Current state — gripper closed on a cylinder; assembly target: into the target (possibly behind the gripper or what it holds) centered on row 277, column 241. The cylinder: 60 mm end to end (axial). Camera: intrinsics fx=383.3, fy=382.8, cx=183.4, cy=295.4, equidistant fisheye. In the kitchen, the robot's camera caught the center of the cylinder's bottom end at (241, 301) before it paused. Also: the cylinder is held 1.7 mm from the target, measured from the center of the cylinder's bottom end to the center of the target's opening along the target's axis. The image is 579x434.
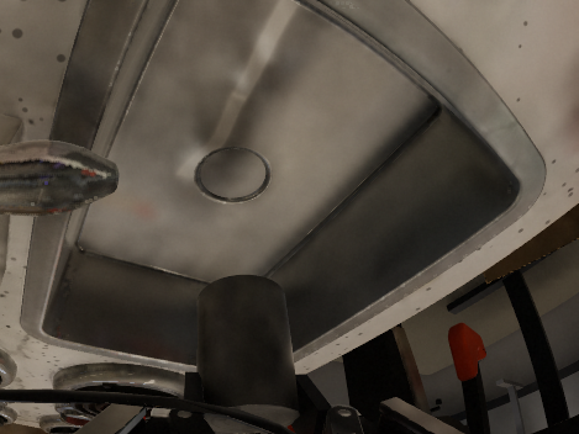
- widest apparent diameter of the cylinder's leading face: 88 px
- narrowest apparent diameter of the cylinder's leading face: 50 px
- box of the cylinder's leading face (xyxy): [197, 274, 285, 324]
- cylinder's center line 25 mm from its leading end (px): (244, 346)
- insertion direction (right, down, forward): [0.02, -0.85, 0.52]
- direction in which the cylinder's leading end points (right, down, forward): [0.03, -0.82, 0.57]
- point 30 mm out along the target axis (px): (245, 337)
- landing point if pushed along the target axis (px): (241, 298)
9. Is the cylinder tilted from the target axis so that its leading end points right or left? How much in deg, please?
0 deg
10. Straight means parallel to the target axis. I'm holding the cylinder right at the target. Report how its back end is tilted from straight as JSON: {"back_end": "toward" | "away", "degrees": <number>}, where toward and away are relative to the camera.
{"back_end": "toward", "degrees": 4}
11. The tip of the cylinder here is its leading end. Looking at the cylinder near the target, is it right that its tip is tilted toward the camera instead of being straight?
No
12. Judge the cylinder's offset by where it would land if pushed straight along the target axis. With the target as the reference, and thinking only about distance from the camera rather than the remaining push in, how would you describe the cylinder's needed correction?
Closer to the camera
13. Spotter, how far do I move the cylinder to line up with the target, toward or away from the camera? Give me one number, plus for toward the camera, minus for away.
+18.9 mm
